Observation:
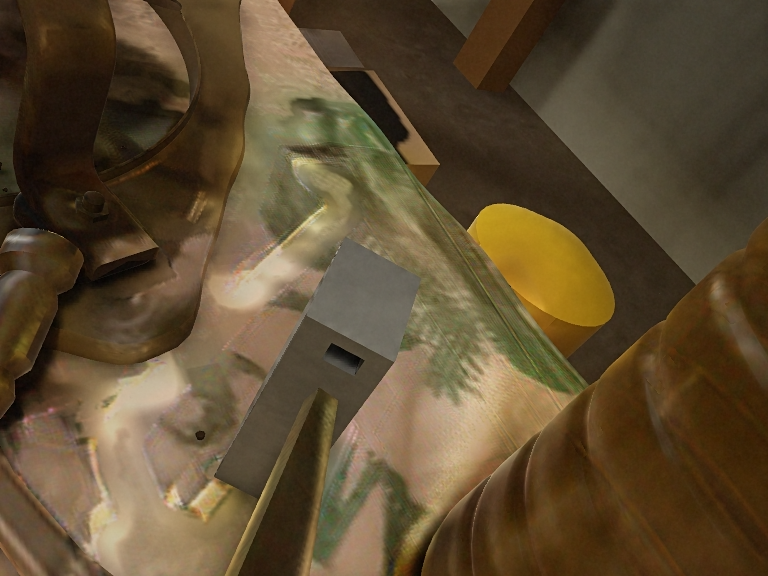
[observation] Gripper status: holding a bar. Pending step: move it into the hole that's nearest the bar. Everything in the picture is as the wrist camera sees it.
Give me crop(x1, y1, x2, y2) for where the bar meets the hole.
crop(130, 296, 410, 576)
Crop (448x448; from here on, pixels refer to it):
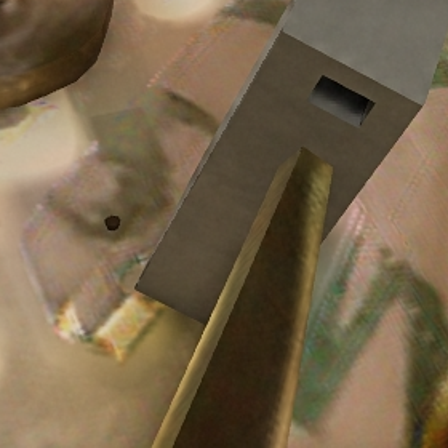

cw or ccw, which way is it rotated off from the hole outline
cw

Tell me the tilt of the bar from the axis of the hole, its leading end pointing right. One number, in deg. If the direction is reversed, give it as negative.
-4

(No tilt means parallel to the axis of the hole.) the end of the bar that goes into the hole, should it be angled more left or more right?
right

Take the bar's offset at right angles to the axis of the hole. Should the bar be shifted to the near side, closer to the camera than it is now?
No

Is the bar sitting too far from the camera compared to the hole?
No

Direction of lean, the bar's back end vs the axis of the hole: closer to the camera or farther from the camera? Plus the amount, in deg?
Closer, 9 degrees

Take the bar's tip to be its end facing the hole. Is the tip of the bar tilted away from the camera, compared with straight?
Yes

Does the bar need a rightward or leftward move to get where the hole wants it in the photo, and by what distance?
Rightward, 1.0 mm
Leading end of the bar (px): (306, 165)
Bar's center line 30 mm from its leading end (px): (250, 357)
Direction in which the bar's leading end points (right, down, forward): [0.11, -0.49, 0.87]
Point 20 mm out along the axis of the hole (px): (296, 212)
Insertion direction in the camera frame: [0.22, -0.58, 0.79]
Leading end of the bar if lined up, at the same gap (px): (307, 183)
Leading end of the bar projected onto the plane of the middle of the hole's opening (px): (339, 84)
